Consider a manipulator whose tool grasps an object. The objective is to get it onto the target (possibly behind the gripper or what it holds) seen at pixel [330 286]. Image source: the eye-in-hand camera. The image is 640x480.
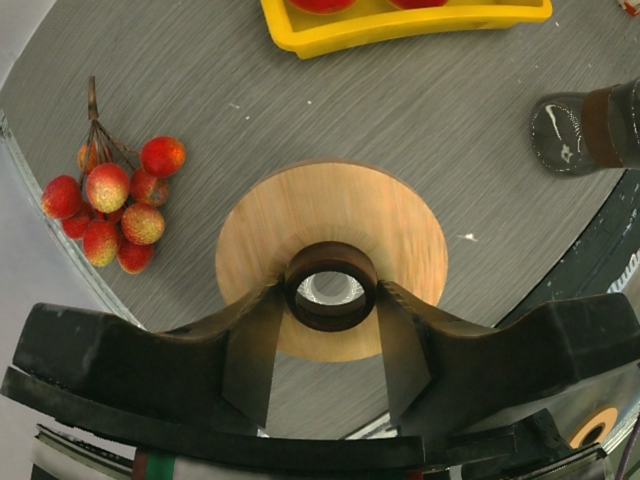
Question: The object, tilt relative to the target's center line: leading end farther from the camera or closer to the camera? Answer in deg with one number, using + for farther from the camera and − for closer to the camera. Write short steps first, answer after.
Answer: If it were straight, the object would be seen about 17° from end-on
It's seen about 32° from end-on
Its back end leans 32 - 17 = 15° farther from the camera, so its leading end points closer to the camera
Answer: -15

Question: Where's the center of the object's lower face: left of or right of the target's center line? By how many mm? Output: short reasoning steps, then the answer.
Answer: Leading end at (331, 270), target at (330, 286)
Gap along the axis ≈ 25.3 mm
Pushed straight on, it lands at (331, 258)
Its miss has a component of 0.3 px right
Scale that way ≈ 1.6 px/mm
Offset = 0.3 / 1.6 = 0.2 mm
Answer: Right, 0.2 mm

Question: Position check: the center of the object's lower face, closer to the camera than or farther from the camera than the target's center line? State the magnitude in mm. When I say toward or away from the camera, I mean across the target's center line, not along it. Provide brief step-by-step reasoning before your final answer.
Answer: Leading end at (331, 270), target at (330, 286)
Gap along the axis ≈ 25.3 mm
Pushed straight on, it lands at (331, 258)
Its miss has a component of 28.8 px closer to the camera
Scale that way ≈ 1.53 px/mm
Offset = 28.8 / 1.53 = 18.8 mm
Answer: Closer, 18.8 mm

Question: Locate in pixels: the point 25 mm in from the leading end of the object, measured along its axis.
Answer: (330, 298)

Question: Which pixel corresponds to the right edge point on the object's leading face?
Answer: (439, 272)

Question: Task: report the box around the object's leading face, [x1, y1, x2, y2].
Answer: [222, 157, 441, 348]

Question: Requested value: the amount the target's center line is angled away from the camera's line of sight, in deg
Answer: 20 degrees

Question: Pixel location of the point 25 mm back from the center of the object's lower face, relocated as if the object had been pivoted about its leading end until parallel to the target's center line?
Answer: (330, 285)
